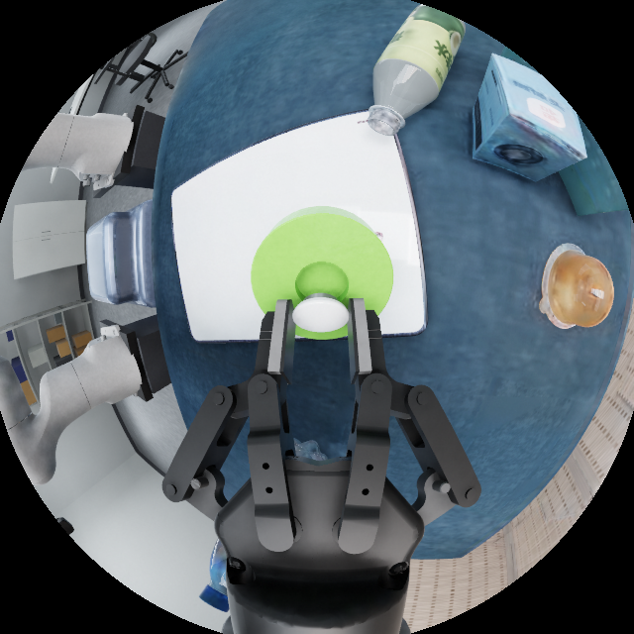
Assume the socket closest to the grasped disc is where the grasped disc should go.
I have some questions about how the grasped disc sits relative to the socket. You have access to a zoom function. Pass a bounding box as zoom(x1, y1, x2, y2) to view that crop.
zoom(260, 250, 370, 360)
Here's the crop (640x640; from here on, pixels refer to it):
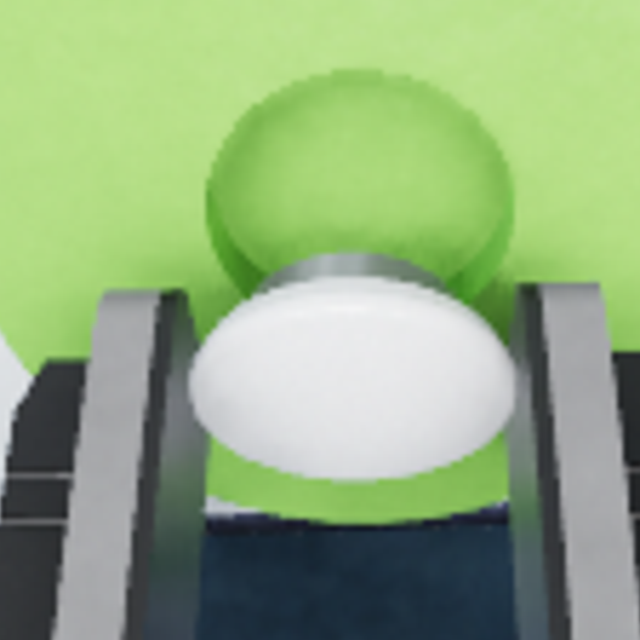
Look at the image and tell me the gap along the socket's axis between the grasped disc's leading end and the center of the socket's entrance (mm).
19 mm
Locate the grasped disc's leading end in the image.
(353, 317)
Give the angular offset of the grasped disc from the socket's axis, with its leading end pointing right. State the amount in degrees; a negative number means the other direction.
-1
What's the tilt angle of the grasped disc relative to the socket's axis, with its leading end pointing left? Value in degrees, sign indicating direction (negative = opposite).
1
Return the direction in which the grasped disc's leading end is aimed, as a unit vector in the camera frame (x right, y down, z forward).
[0.01, -0.85, 0.52]
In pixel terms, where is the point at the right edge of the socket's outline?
(514, 217)
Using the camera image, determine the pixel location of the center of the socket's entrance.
(359, 213)
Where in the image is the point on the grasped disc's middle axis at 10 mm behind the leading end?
(353, 414)
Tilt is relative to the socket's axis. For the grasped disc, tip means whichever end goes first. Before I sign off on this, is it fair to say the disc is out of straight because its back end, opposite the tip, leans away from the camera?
Yes
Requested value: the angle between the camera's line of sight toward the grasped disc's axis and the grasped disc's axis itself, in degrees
55 deg
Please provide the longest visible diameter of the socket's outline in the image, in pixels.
309 px
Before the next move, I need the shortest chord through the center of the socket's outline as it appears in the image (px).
270 px
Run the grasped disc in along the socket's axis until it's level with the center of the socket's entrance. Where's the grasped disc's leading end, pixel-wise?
(356, 209)
